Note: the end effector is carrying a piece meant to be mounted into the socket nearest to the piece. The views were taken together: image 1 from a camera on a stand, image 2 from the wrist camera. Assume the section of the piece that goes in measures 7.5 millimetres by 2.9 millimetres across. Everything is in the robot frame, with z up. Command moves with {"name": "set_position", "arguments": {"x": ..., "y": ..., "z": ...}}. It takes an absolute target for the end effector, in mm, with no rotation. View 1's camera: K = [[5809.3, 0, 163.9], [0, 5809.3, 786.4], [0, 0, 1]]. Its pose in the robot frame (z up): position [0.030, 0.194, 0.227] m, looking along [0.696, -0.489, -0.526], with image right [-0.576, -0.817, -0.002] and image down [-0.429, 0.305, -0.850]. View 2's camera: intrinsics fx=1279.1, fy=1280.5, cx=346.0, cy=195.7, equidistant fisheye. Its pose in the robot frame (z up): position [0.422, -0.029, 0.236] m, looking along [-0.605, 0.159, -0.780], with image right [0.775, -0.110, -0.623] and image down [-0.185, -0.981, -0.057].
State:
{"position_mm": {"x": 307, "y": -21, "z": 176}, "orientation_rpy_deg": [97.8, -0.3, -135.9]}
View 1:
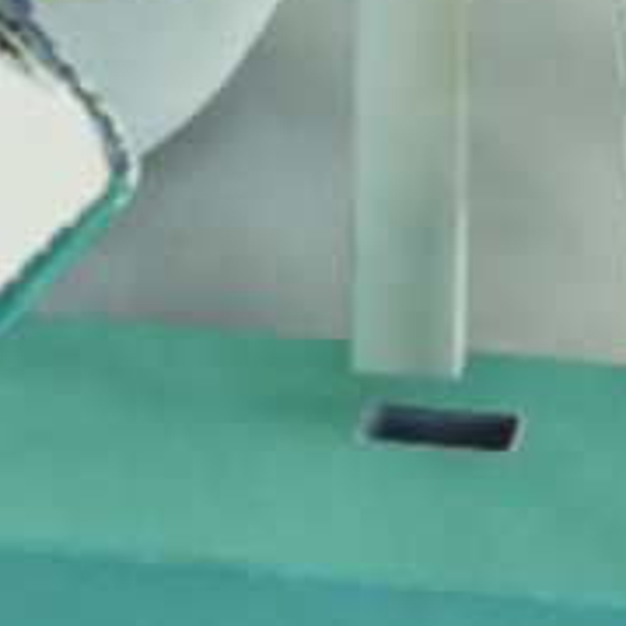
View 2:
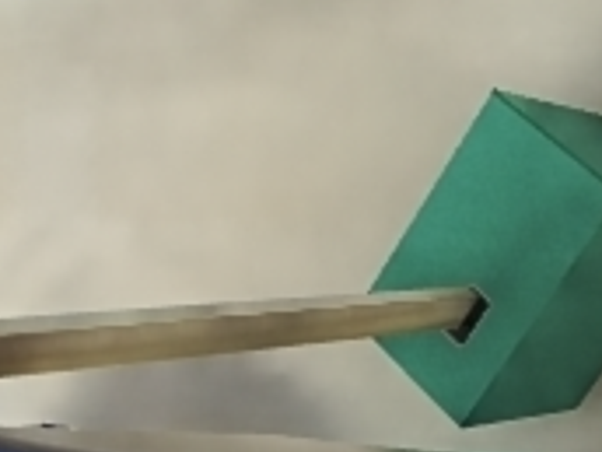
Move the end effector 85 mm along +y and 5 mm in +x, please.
{"name": "set_position", "arguments": {"x": 312, "y": 64, "z": 176}}
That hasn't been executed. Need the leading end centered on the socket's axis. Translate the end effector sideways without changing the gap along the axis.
{"name": "set_position", "arguments": {"x": 305, "y": -22, "z": 176}}
